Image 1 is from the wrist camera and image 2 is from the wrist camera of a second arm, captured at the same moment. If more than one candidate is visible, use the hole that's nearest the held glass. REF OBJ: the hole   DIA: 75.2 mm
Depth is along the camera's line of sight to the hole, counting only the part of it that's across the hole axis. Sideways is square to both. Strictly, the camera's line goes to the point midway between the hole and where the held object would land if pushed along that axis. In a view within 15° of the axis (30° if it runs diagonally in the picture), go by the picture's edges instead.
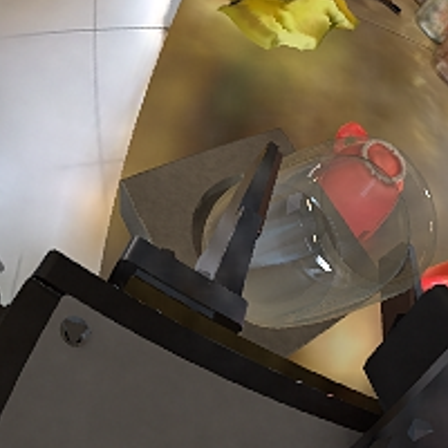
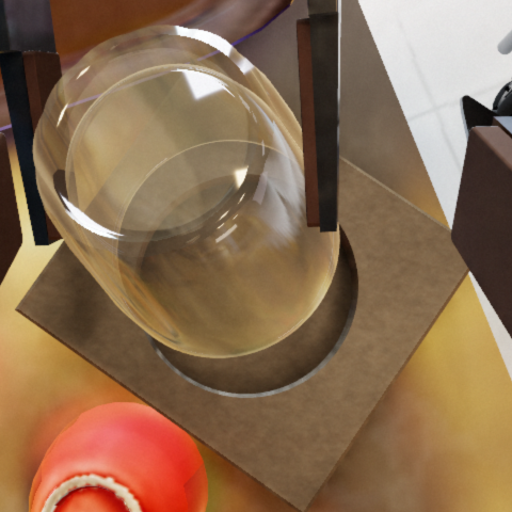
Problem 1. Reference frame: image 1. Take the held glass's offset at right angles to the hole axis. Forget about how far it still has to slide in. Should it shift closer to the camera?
No
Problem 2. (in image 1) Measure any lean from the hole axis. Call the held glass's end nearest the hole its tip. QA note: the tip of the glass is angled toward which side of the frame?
Left
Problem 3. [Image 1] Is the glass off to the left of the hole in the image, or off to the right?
It's off to the right.
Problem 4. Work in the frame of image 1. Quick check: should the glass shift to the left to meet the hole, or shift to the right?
It should shift to the left.
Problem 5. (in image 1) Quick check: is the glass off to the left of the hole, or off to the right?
It's off to the right.
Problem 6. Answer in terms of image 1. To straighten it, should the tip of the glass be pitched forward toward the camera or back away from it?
The tip should be pitched forward toward the camera.
